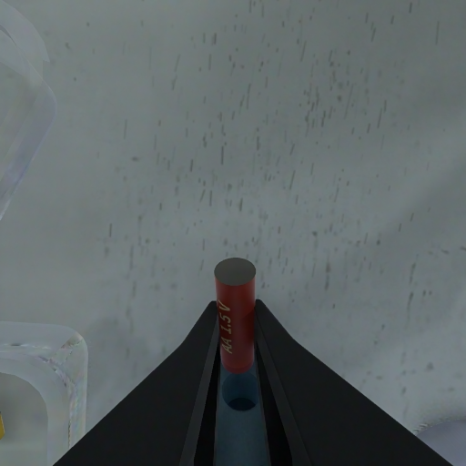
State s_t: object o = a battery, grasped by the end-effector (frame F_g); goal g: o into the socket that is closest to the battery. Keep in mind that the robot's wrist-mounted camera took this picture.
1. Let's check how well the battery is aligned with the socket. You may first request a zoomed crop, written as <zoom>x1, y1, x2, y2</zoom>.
<zoom>150, 240, 350, 440</zoom>
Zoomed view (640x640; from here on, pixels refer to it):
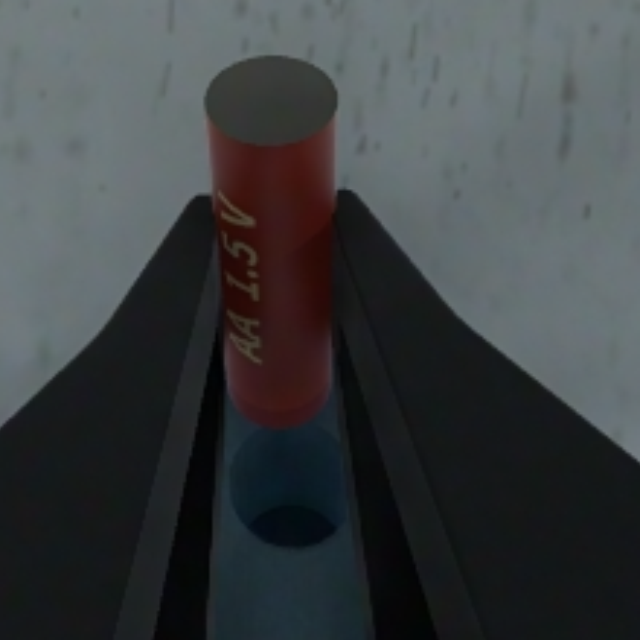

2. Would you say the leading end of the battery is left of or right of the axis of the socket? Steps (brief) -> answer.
Leading end at x=279, y=384, socket at x=292, y=480
Gap along the axis ≈ 16.4 mm
Pushed straight in, it lands at x=280, y=452
Its miss has a component of 11.8 px left
Scale that way ≈ 7.21 px/mm
Offset = 11.8 / 7.21 = 1.6 mm
Final answer: left

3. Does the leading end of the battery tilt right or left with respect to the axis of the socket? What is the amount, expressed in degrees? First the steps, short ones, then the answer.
Leading end at x=279, y=384
30 mm back along its center line: x=274, y=227
If it were straight, that would be at x=277, y=228
The difference has a component of 2.4 px left
At about 8.87 px/mm, that's 2.4 / 8.87 = 0.3 mm
Its rear end leans asin(0.3 / 30) = 1° that way, so its leading end points right
Final answer: right, 1°

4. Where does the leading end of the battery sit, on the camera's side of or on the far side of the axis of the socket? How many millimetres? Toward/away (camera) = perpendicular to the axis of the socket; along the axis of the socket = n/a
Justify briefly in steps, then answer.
Leading end at x=279, y=384, socket at x=292, y=480
Gap along the axis ≈ 16.4 mm
Pushed straight in, it lands at x=280, y=452
Its miss has a component of 28.2 px away from the camera
Scale that way ≈ 7.19 px/mm
Offset = 28.2 / 7.19 = 3.9 mm
Final answer: far side, 3.9 mm
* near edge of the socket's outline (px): x=292, y=548
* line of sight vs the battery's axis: 32°
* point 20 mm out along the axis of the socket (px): x=292, y=396
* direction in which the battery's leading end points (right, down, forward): [0.03, 0.83, 0.56]
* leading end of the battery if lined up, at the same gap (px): x=292, y=412
